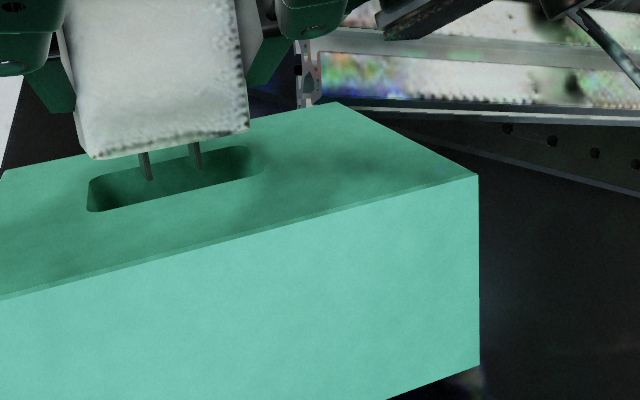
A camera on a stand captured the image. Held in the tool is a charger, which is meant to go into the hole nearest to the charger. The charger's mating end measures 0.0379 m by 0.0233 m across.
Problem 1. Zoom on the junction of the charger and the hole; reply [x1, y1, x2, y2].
[0, 0, 360, 360]
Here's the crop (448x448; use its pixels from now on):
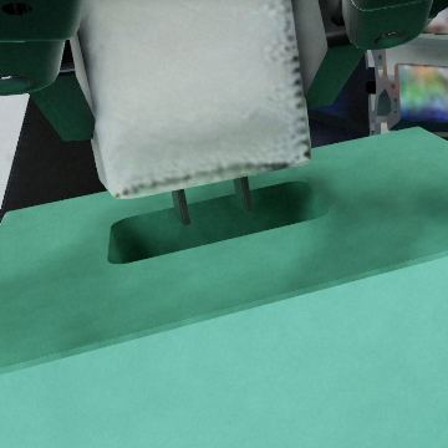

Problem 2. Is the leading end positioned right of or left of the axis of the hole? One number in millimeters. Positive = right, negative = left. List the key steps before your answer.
Leading end at (214, 214), hole at (217, 217)
Gap along the axis ≈ 0.8 mm
Pushed straight in, it lands at (215, 218)
Its miss has a component of 2.0 px left
Scale that way ≈ 5.11 px/mm
Offset = 2.0 / 5.11 = 0.4 mm
=> -0.4

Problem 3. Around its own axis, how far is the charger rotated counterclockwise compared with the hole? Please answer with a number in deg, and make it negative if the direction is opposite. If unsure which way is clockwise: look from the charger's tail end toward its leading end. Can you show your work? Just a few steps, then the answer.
Across its leading end, its midline runs from (179, 222) to (248, 207)
Matched to the hole, that would run from (178, 220) to (249, 209)
So it's rolled about 11° counterclockwise
=> 11

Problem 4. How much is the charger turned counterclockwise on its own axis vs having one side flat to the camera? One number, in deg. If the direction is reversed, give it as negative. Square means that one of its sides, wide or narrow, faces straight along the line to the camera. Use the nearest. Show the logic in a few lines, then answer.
Across its leading end, its midline runs from (179, 222) to (248, 207)
Square to the camera, that would run from (178, 220) to (250, 209)
So it's rolled about 14° counterclockwise
=> 14

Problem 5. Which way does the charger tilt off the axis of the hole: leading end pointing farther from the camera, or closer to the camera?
Closer

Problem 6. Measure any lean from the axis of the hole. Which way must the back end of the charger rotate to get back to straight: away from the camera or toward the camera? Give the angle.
Toward the camera, 3°

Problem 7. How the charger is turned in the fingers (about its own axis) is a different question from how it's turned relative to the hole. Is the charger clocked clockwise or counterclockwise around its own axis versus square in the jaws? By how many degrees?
11° counterclockwise
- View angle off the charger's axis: 75°
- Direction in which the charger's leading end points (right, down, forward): [0.07, 0.94, 0.34]
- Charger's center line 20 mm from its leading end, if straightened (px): (191, 116)
